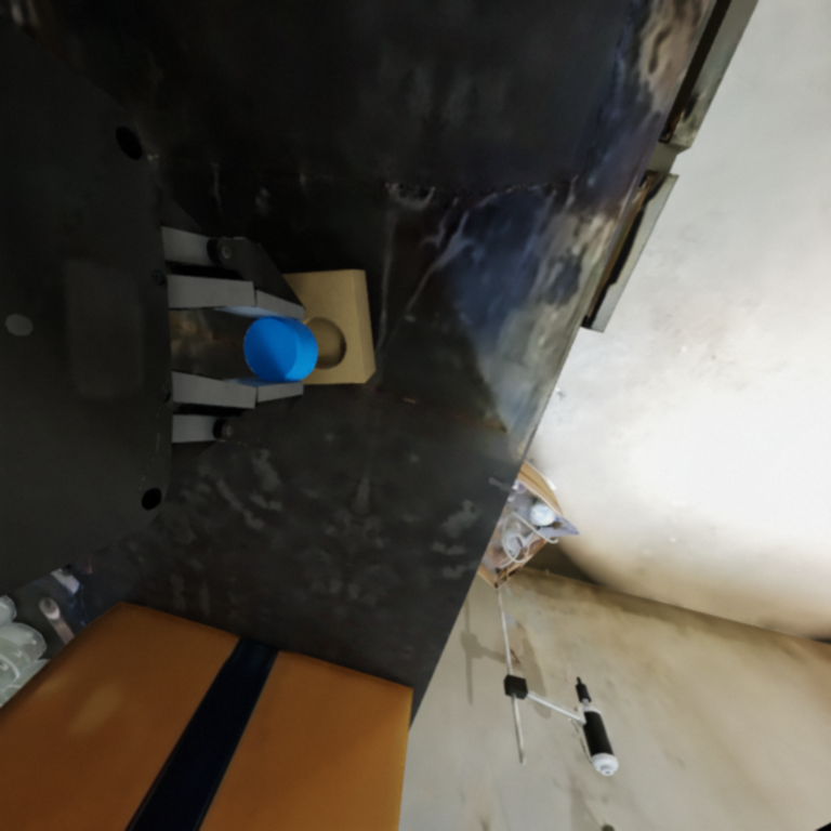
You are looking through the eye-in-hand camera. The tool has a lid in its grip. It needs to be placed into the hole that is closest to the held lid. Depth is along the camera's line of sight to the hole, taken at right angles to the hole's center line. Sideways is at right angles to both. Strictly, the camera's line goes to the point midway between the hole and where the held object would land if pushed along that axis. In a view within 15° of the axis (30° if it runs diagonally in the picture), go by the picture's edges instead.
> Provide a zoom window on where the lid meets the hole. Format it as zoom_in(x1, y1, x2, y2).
zoom_in(220, 280, 380, 440)
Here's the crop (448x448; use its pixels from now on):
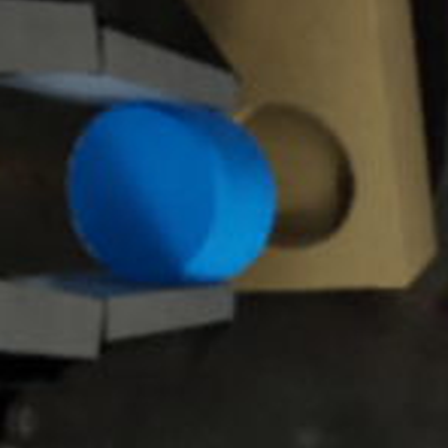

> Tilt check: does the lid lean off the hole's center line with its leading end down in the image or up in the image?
Down

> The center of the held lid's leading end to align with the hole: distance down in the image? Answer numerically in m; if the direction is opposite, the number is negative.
0.003

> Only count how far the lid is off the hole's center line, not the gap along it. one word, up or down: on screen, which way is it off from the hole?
up

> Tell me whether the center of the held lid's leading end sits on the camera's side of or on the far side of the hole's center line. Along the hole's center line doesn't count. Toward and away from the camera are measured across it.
Camera's side

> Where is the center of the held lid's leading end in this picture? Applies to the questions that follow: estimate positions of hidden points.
(198, 196)

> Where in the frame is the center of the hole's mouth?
(282, 178)

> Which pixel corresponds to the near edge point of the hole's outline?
(345, 149)

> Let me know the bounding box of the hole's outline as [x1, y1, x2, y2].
[212, 102, 353, 248]

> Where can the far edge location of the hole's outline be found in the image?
(222, 206)

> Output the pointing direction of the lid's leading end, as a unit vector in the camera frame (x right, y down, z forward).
[0.22, -0.16, 0.96]

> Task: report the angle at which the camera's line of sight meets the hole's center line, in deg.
24 degrees

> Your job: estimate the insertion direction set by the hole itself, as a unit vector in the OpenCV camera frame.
[0.11, -0.39, 0.92]

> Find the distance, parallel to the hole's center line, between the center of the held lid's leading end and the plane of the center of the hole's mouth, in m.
0.038 m

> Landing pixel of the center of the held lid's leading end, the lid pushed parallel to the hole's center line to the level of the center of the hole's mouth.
(280, 160)

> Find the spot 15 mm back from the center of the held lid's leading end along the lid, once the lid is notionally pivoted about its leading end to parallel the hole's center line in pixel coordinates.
(155, 215)
